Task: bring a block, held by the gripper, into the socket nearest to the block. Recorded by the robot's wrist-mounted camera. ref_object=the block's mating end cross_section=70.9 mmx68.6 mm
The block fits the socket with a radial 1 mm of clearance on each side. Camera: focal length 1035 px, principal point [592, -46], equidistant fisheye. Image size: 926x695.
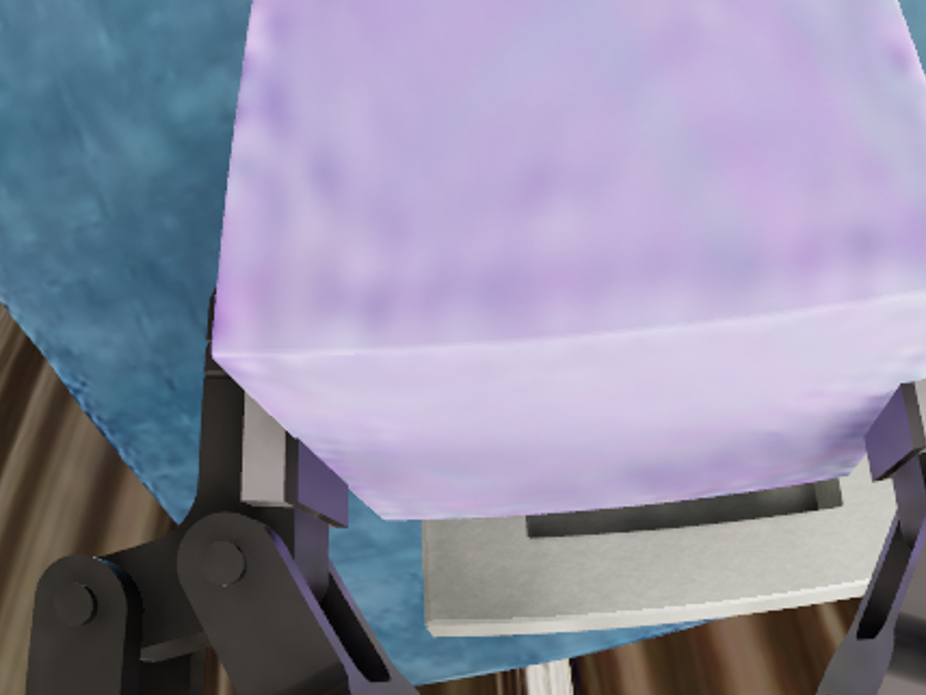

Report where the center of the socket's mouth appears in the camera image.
[672, 384]

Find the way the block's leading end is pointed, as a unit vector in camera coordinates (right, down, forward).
[0.05, 0.67, 0.74]

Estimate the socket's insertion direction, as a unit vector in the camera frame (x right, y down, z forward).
[-0.08, 0.67, 0.73]

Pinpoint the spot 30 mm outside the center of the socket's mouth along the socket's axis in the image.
[693, 339]

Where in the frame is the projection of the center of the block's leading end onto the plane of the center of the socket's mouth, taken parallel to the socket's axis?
[567, 436]

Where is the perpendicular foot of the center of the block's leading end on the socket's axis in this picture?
[741, 235]

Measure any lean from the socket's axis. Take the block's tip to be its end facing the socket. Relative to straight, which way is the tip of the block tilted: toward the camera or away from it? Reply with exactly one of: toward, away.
away

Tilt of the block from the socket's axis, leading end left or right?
Right

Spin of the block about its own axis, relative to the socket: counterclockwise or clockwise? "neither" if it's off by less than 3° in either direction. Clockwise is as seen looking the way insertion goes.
neither

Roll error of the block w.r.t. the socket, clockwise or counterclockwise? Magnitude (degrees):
0°

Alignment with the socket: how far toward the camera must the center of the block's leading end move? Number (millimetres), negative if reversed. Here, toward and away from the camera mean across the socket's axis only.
-20.8

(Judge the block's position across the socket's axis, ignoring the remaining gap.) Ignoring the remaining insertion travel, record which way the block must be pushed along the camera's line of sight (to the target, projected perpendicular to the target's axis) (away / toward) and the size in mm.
Away, 20.8 mm
